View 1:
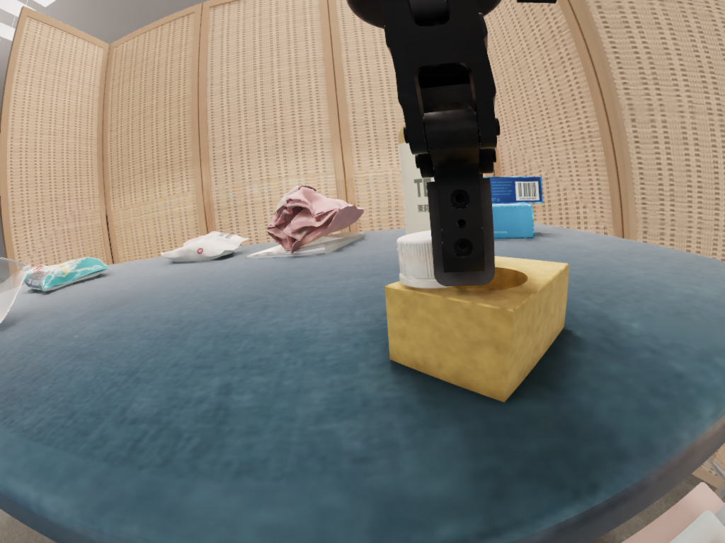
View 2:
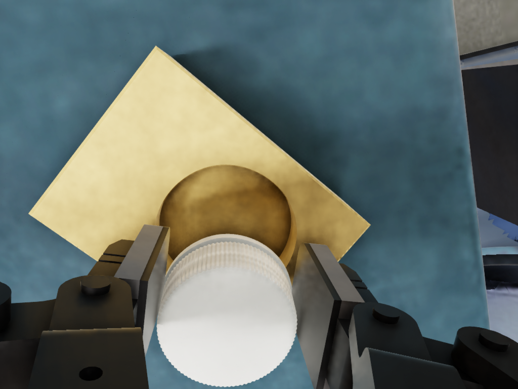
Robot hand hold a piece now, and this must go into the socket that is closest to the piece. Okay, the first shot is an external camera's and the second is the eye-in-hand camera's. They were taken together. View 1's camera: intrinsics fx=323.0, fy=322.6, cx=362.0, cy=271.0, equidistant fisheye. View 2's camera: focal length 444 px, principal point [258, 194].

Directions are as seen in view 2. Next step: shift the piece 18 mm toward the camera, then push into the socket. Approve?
Not yet. Tilt the piece's tail end 4° toward the camera, pivoting on its leading end. Then make that move, and slide it straight in.
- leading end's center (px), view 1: [442, 275]
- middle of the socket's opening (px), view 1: [482, 276]
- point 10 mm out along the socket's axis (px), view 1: [481, 254]
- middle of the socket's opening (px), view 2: [226, 235]
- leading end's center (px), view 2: [227, 293]
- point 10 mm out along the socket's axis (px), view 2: [226, 246]
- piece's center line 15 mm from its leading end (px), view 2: [227, 321]
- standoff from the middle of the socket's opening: 1 mm
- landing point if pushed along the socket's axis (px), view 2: [227, 291]
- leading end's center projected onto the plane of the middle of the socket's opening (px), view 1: [443, 279]
